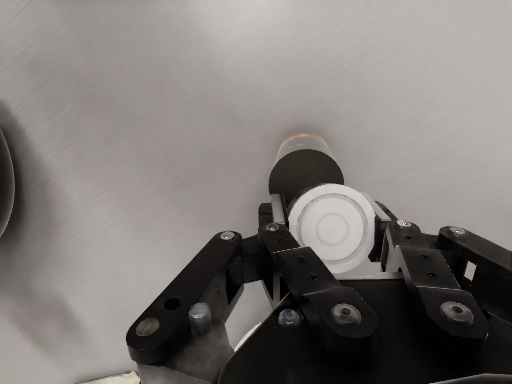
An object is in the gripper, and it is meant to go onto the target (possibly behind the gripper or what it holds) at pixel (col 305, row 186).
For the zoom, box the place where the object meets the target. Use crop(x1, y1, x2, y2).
crop(240, 90, 450, 300)
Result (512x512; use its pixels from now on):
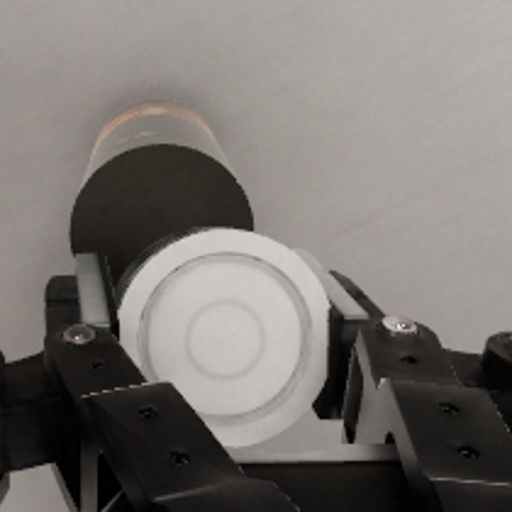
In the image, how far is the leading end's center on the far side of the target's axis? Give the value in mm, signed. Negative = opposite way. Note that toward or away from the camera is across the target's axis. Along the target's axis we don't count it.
14.6
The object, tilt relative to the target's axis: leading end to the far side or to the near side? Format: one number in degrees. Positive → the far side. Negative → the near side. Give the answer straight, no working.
12
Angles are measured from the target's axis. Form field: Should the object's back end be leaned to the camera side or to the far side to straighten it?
The back end should be leaned 12° to the far side.
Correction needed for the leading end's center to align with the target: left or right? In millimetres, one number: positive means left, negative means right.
7.1
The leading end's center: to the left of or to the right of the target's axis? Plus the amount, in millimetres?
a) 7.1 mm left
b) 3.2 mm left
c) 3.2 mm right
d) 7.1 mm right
d
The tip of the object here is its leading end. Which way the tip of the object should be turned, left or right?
It should be turned to the right.
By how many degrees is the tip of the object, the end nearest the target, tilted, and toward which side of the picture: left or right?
11° to the left
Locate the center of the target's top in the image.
[160, 234]
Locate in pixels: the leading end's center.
[207, 328]
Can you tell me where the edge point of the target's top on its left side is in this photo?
[69, 247]
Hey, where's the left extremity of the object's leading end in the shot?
[107, 343]
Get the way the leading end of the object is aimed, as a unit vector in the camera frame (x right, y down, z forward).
[-0.02, -0.07, 1.00]
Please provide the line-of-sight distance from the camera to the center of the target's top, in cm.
16.7 cm
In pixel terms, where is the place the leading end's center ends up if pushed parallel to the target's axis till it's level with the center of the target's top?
[200, 292]
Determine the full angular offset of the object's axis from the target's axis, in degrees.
17
